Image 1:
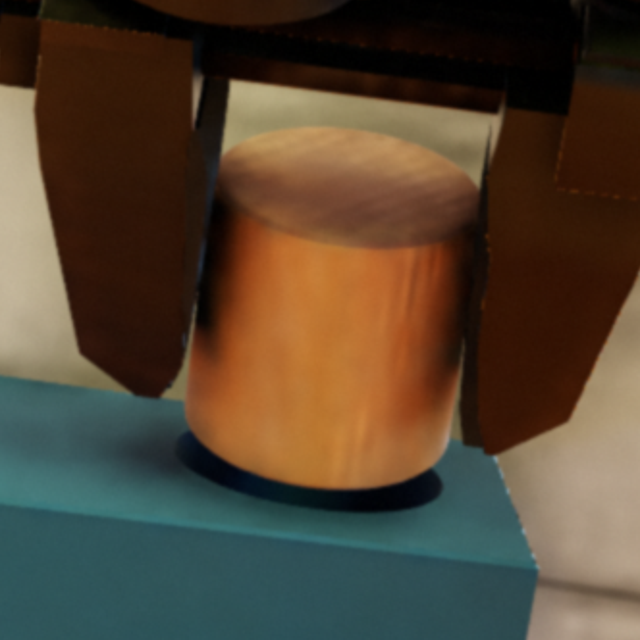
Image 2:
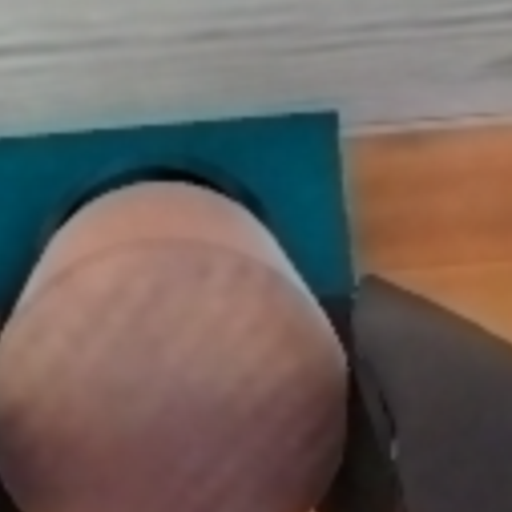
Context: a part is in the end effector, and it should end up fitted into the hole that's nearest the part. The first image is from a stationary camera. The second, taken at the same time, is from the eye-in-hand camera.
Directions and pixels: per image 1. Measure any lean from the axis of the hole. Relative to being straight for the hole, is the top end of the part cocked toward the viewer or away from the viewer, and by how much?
Toward the viewer, 12°

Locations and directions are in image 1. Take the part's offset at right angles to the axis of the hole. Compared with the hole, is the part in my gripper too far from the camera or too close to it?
It's too close to the camera.

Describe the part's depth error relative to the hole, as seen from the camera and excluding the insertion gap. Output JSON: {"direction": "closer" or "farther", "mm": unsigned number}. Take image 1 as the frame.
{"direction": "closer", "mm": 2.9}

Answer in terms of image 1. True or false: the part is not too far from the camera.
True
